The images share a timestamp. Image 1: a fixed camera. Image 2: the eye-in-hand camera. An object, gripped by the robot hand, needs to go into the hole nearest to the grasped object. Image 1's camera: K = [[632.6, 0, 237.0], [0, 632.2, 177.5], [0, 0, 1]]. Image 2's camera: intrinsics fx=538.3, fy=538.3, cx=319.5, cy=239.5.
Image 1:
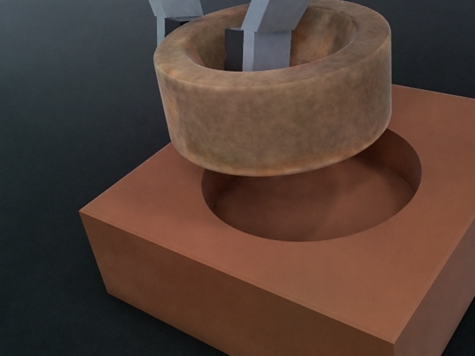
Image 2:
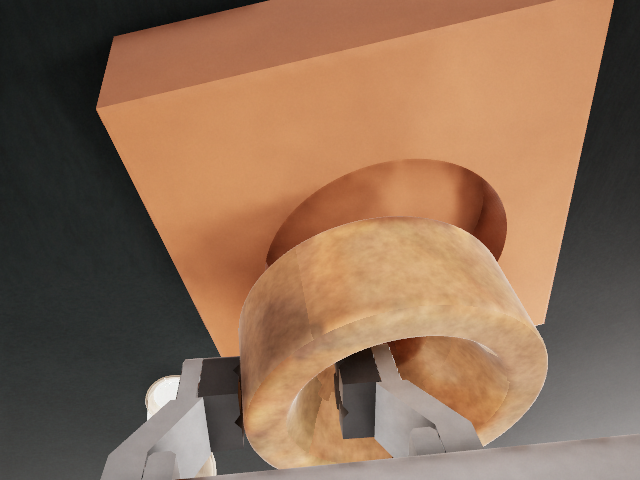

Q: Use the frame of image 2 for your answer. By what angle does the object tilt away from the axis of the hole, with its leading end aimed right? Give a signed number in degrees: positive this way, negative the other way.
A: +1
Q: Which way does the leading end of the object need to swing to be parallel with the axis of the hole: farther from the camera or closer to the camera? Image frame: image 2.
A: closer
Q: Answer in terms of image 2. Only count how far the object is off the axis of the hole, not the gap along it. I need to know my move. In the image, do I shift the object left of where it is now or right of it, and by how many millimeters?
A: Right of it, 10 mm
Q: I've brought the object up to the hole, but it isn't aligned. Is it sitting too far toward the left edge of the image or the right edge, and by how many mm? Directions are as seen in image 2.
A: The left edge, 10 mm
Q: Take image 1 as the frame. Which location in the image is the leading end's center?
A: (278, 119)
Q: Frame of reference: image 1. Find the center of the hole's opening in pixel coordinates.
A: (308, 170)
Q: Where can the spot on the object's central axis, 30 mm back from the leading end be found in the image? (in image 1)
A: (269, 38)
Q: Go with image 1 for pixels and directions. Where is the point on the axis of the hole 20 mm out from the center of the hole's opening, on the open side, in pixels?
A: (304, 122)
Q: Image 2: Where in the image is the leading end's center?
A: (371, 317)
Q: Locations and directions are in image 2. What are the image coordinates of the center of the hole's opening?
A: (387, 262)
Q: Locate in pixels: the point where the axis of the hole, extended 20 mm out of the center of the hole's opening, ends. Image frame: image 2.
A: (406, 310)
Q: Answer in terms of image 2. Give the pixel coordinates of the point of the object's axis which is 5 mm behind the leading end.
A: (375, 330)
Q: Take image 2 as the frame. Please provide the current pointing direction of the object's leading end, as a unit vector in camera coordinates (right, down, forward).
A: [-0.16, -0.65, 0.75]
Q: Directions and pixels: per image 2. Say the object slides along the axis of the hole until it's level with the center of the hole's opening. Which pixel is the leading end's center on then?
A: (356, 271)
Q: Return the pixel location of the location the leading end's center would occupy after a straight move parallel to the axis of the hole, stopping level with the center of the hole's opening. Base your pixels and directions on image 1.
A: (283, 163)
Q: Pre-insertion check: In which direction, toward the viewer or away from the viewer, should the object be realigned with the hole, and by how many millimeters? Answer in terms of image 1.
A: Toward the viewer, 6 mm
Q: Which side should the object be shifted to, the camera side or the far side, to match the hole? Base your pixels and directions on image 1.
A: The camera side, 6 mm.
